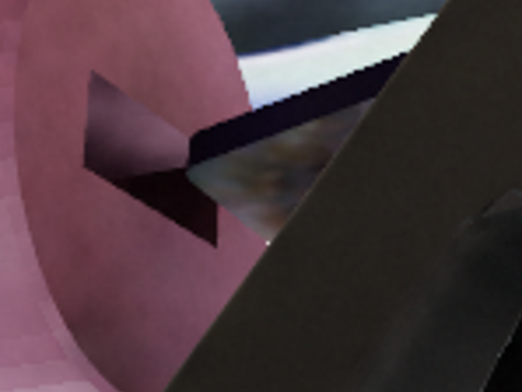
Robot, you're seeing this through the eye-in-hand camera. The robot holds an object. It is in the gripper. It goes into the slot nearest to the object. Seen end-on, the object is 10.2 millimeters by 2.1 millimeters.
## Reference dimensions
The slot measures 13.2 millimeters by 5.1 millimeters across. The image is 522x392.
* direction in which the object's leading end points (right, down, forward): [-0.88, 0.33, 0.34]
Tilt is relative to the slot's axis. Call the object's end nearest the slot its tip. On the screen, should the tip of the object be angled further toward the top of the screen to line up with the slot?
Yes
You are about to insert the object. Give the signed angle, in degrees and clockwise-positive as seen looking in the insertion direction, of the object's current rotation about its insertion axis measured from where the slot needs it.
+13°
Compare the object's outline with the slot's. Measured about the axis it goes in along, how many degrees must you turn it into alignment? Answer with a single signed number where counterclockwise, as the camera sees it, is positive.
+13 degrees
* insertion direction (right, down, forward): [-0.95, 0.18, 0.26]
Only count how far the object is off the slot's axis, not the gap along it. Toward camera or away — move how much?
2.4 mm toward the camera.
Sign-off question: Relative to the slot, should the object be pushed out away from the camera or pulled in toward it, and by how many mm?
In toward the camera, 2.4 mm
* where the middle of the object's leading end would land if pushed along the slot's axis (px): x=188, y=212
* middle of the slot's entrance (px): x=157, y=163
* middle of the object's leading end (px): x=241, y=203
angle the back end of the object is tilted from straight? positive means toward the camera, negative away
+6°
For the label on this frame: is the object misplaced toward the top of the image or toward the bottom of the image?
Bottom
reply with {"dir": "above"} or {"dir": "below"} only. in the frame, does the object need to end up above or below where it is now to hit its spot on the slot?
{"dir": "above"}
